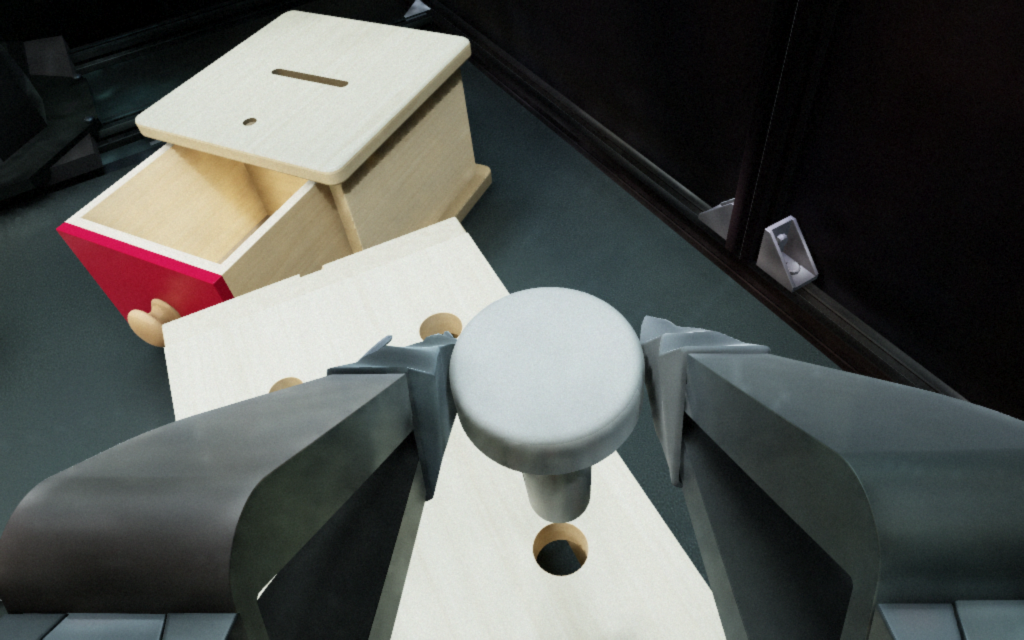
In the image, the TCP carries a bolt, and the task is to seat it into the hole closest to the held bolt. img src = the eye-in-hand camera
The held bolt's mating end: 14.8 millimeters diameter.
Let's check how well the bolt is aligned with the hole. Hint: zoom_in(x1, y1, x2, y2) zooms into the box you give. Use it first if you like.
zoom_in(300, 230, 710, 640)
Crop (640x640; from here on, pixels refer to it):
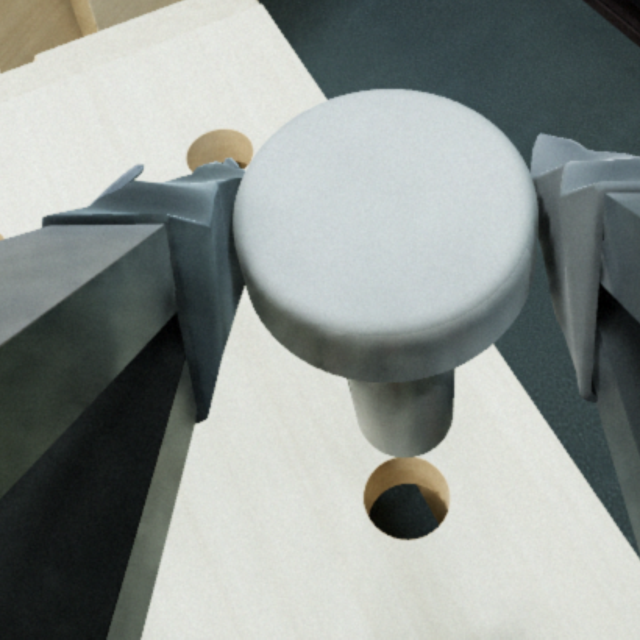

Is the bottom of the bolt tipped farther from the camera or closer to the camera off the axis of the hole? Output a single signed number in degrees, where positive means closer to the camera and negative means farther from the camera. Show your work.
Bottom at (404, 412)
50 mm back along its center line: (385, 224)
If it were straight, that would be at (389, 205)
The difference has a component of 18.4 px closer to the camera
At about 7.01 px/mm, that's 18.4 / 7.01 = 2.6 mm
Its back end leans asin(2.6 / 50) = 3° that way, so its bottom points farther from the camera
=> -3

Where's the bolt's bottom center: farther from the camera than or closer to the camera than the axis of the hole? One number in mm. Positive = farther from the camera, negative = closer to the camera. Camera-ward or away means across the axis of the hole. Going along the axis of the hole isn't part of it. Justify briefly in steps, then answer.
Bottom at (404, 412), hole at (406, 496)
Gap along the axis ≈ 42.1 mm
Pushed straight in, it lands at (413, 523)
Its miss has a component of 26.7 px closer to the camera
Scale that way ≈ 5.44 px/mm
Offset = 26.7 / 5.44 = 4.9 mm
=> -4.9

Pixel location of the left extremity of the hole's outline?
(363, 499)

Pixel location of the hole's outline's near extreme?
(410, 539)

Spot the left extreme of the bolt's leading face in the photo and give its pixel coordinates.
(356, 415)

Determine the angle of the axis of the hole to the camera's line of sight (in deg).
23 degrees

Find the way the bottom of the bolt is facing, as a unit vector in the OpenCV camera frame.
[0.10, 0.62, 0.78]

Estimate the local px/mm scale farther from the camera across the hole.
5.4

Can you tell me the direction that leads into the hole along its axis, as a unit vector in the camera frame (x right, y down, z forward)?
[0.09, 0.66, 0.75]
